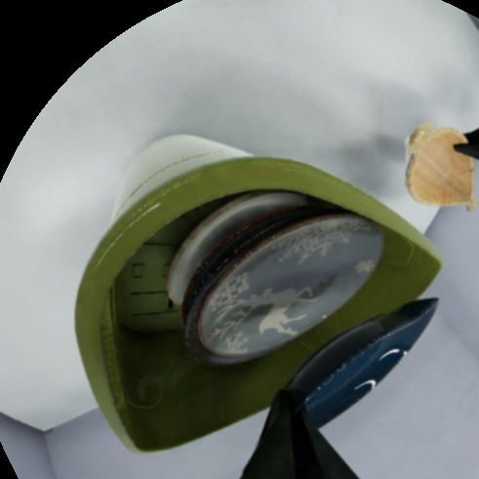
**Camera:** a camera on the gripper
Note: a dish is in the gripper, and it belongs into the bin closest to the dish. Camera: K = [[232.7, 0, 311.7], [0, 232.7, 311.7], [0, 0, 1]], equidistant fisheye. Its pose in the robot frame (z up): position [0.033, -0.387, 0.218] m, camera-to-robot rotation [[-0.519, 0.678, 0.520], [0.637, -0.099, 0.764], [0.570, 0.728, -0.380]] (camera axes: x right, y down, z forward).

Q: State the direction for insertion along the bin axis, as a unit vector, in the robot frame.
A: [0.00, 0.00, -1.00]
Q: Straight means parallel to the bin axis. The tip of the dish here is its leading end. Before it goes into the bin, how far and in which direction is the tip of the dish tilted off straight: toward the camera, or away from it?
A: 8° away from the camera
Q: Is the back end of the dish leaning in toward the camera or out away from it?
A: toward
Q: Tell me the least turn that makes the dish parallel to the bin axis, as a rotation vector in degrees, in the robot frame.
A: [-4, 8, 0]
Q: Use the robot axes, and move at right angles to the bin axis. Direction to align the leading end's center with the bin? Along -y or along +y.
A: +y
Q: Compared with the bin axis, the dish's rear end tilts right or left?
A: right
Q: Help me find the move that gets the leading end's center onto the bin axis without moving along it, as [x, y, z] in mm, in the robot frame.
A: [11.4, 17.3, 0.0]
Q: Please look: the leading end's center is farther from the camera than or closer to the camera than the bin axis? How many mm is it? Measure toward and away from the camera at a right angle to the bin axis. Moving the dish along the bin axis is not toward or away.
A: Hard to tell from this view: probably between 30.0 mm closer and 10.0 mm closer. A closer look or another angle would help.
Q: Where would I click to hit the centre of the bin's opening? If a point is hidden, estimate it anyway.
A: (324, 352)
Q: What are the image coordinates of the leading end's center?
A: (332, 364)
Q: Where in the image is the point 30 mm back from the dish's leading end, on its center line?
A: (353, 389)
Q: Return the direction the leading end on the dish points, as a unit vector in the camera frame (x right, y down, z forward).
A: [-0.59, -0.63, 0.51]
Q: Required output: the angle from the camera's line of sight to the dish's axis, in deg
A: 73°
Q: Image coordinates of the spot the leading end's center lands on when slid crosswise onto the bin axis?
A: (335, 366)
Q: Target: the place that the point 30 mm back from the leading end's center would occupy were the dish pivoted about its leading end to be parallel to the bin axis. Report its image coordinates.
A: (352, 391)
